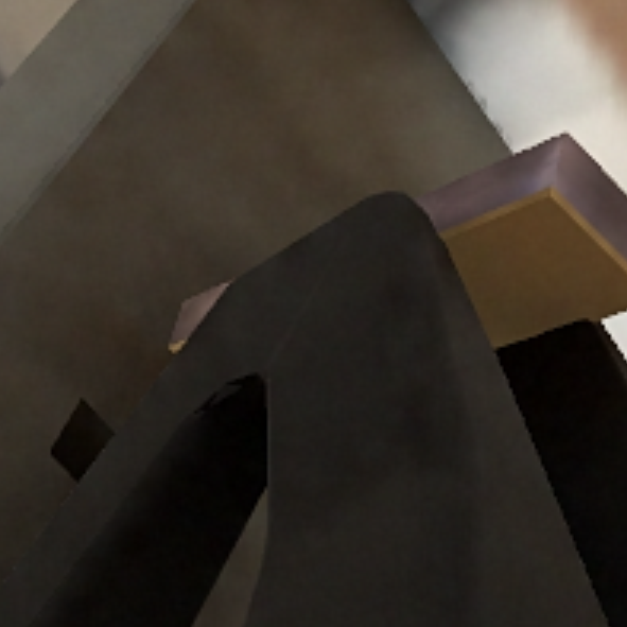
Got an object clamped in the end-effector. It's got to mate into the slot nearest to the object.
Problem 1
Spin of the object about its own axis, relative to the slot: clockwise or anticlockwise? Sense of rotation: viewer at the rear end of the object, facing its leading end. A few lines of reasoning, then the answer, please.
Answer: Across its leading end, its midline runs from (163, 328) to (267, 412)
Matched to the slot, that would run from (167, 320) to (264, 420)
So it's rolled about 8° anticlockwise
Final answer: Anticlockwise
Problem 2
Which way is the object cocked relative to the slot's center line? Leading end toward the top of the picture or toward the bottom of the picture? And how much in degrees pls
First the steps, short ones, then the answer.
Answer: Leading end at (216, 371)
30 mm back along its center line: (560, 246)
If it were straight, that would be at (574, 299)
The difference has a component of 54.2 px toward the top of the picture
At about 17.77 px/mm, that's 54.2 / 17.77 = 3.1 mm
Its rear end leans asin(3.1 / 30) = 6° that way, so its leading end points toward the bottom of the picture
Final answer: Down, 6°
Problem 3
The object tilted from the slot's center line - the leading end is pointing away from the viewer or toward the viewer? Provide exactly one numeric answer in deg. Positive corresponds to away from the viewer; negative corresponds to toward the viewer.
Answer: 0
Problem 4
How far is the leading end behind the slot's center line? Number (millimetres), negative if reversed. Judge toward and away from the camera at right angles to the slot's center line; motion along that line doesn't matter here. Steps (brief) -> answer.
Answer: Leading end at (216, 371), slot at (116, 479)
Gap along the axis ≈ 3.9 mm
Pushed straight in, it lands at (179, 379)
Its miss has a component of 78.3 px away from the viewer
Scale that way ≈ 11.29 px/mm
Offset = 78.3 / 11.29 = 6.9 mm
Final answer: 6.9
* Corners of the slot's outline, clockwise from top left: (81, 397), (182, 506), (150, 559), (45, 449)
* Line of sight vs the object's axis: 43°
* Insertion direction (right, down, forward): [-0.73, 0.16, 0.67]
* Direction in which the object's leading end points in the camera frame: [-0.70, 0.26, 0.66]
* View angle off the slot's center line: 39°
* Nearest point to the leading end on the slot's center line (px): (154, 473)
